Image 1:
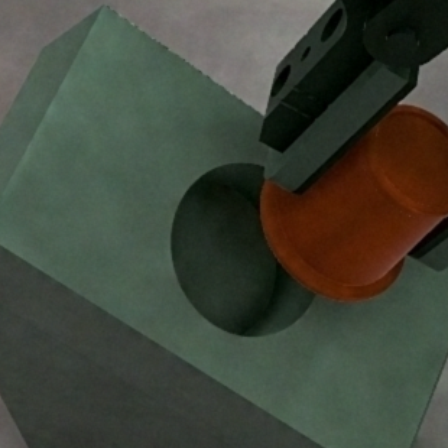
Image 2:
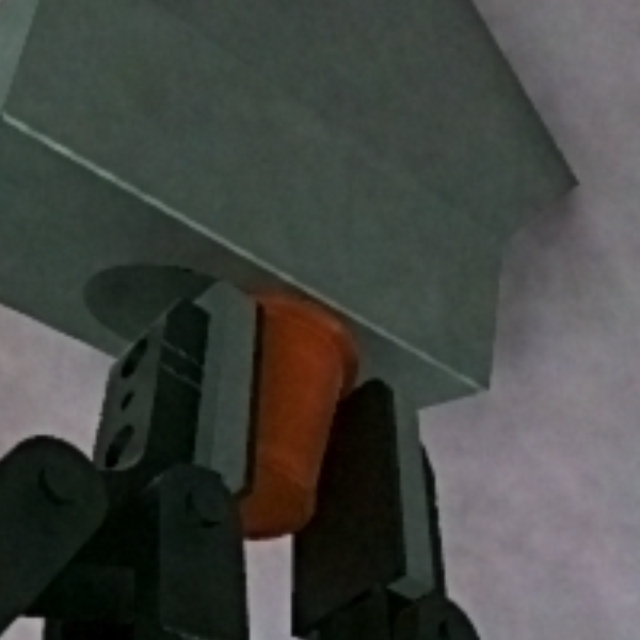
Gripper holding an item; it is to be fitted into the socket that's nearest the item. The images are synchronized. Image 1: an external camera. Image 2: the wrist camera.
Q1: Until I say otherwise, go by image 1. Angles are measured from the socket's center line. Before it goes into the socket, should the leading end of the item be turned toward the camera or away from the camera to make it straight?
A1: away
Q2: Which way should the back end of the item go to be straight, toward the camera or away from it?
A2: Toward the camera, by 4°.
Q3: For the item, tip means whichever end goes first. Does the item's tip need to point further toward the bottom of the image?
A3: No
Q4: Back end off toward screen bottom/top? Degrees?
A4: Toward screen top, 15°
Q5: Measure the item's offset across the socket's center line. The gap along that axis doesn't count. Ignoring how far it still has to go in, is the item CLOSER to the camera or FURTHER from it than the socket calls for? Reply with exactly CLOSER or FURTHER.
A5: FURTHER
